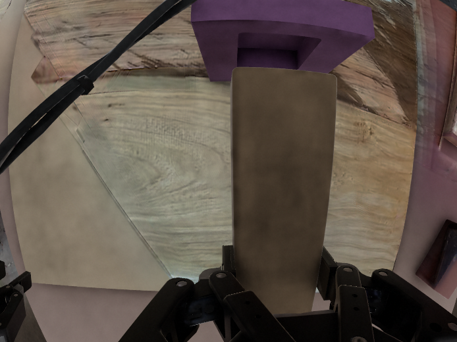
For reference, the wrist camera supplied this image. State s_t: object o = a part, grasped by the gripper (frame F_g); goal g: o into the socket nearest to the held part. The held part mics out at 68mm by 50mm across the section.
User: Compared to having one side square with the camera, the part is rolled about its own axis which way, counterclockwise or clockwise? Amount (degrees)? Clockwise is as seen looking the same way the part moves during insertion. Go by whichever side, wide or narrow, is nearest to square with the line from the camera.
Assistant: 10° clockwise
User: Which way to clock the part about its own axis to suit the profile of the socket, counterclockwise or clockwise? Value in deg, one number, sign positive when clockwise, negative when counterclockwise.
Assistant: -1
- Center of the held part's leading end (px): (274, 78)
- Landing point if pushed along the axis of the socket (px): (273, 33)
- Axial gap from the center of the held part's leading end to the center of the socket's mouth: 30.6 mm
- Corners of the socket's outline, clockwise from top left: (238, 32), (322, 38), (297, 70), (236, 67)
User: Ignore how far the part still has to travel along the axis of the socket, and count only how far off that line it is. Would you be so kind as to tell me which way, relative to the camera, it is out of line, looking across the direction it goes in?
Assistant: Toward the camera
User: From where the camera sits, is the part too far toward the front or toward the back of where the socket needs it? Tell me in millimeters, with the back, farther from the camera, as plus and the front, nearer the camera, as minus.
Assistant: -34.3 mm
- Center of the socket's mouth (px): (273, 53)
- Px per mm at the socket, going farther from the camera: 0.5
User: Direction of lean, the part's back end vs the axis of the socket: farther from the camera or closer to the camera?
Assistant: Farther
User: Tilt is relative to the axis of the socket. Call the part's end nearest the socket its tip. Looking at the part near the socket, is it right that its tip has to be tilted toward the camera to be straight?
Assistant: No
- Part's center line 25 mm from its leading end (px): (274, 119)
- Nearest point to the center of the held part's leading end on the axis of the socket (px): (274, 92)
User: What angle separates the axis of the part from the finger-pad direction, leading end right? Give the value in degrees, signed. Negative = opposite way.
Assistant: 0
